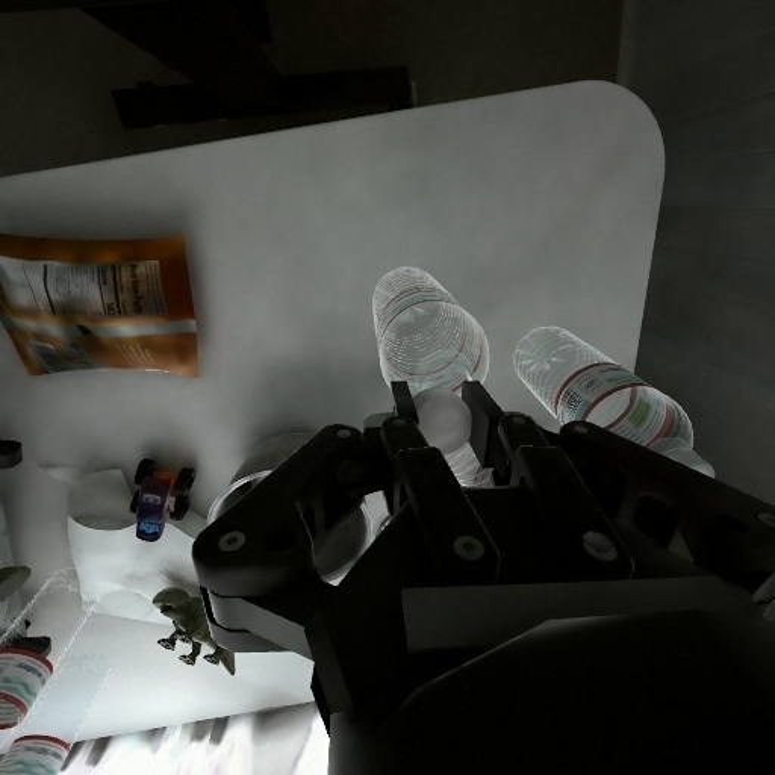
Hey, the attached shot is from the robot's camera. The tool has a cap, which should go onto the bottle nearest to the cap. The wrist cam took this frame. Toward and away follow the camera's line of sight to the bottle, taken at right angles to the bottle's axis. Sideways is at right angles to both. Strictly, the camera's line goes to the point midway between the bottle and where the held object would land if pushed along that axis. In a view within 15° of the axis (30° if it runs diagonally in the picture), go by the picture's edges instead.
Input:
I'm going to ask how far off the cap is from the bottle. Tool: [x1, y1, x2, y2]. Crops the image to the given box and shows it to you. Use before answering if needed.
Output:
[330, 340, 490, 500]
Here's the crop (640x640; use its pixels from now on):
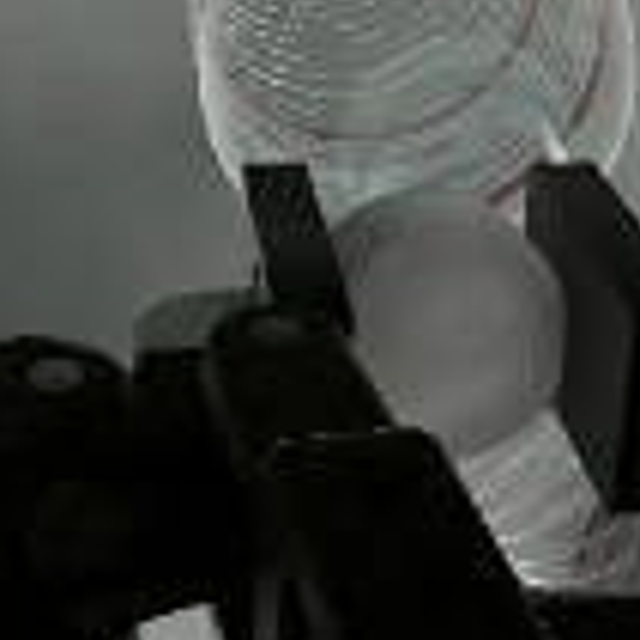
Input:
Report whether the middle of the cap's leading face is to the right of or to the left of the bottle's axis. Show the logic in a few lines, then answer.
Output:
Leading end at (422, 311), bottle at (467, 181)
Gap along the axis ≈ 25.7 mm
Pushed straight on, it lands at (383, 203)
Its miss has a component of 86.6 px left
Scale that way ≈ 8.15 px/mm
Offset = 86.6 / 8.15 = 10.6 mm
So: left
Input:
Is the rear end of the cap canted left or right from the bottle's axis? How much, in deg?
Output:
right, 5 degrees
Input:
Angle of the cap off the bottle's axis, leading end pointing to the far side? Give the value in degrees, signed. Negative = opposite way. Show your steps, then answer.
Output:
If it were straight, the cap would be seen about 33° from end-on
It's seen about 22° from end-on
Its rear end leans 33 - 22 = 11° to the near side, so its leading end points to the far side
So: +11
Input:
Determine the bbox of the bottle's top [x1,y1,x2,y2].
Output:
[356, 75, 579, 280]
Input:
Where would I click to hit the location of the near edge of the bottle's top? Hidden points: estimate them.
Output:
(428, 84)
